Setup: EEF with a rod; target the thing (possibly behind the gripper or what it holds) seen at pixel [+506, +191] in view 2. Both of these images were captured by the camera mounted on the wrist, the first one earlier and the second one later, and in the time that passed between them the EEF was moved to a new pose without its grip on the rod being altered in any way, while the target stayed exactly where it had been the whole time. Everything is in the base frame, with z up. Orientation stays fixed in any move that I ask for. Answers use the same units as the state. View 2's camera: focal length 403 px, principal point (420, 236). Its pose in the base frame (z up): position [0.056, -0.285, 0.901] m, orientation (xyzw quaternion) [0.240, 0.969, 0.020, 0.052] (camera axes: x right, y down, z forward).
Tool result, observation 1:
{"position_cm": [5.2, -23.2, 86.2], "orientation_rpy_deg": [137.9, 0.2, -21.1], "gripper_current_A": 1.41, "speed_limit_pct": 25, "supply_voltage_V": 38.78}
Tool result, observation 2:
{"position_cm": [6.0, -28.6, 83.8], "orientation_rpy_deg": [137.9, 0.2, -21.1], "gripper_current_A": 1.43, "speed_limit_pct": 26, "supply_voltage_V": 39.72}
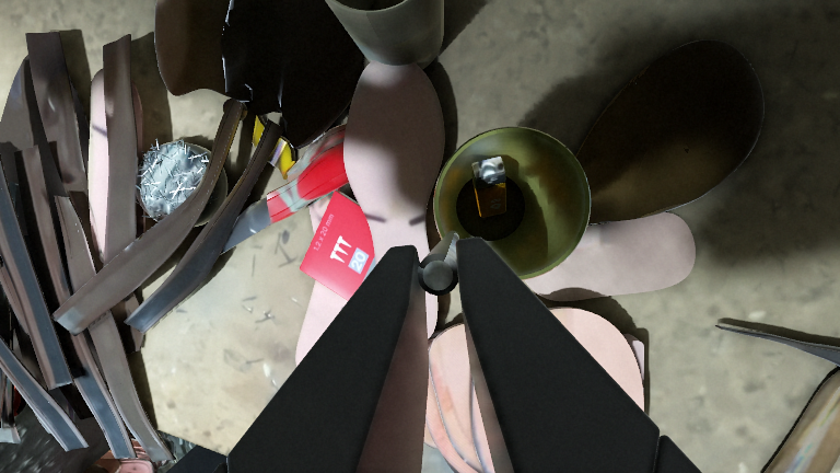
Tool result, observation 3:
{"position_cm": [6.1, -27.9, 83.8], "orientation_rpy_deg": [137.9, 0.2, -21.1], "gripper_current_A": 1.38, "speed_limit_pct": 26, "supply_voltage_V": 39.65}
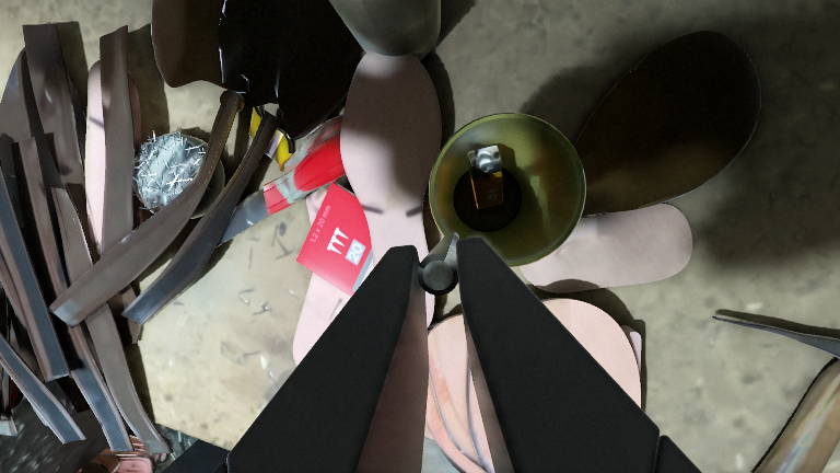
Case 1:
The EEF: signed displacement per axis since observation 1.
[0.9, -4.7, -2.4]
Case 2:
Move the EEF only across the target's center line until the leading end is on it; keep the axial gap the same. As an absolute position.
[2.9, -28.7, 83.8]
